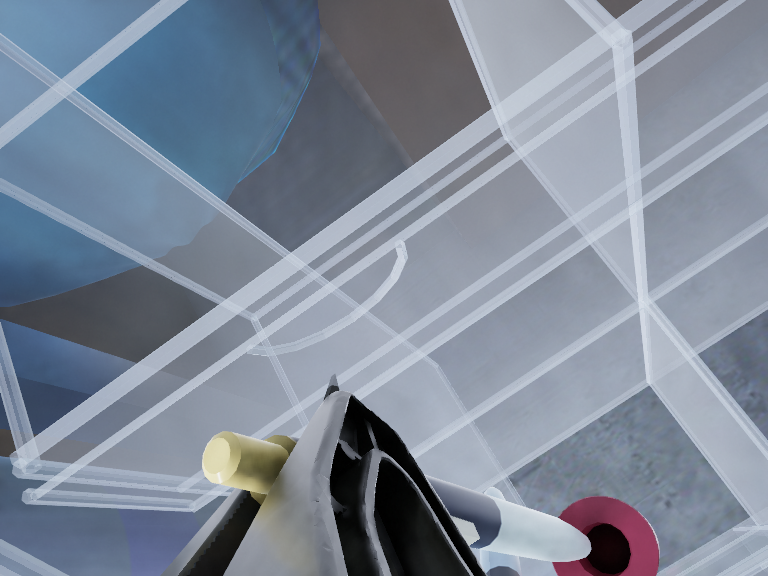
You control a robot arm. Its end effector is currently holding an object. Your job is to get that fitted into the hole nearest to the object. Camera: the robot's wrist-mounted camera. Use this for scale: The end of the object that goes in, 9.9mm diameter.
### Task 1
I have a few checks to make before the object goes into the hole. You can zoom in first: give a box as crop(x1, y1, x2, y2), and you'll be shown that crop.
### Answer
crop(500, 406, 670, 576)
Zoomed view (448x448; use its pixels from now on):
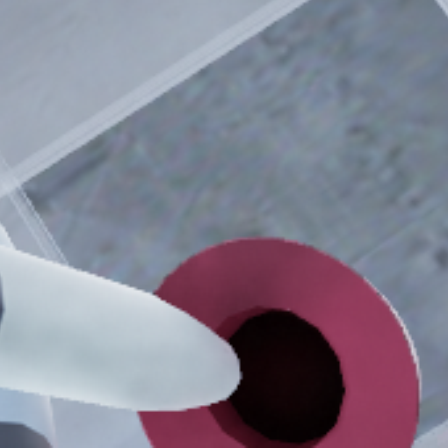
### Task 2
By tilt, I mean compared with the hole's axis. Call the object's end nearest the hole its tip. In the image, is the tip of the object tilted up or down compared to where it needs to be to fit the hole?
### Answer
down
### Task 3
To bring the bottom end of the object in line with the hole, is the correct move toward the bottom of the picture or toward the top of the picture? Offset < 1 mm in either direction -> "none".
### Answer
none
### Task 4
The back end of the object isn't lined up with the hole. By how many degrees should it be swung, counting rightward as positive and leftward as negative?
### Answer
+11.1°
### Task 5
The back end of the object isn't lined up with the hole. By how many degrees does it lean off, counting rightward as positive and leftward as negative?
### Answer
-11.1°
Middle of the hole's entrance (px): [270, 380]
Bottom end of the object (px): [228, 373]
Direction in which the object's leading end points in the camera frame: [0.52, 0.36, 0.78]
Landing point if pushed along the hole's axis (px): [229, 373]
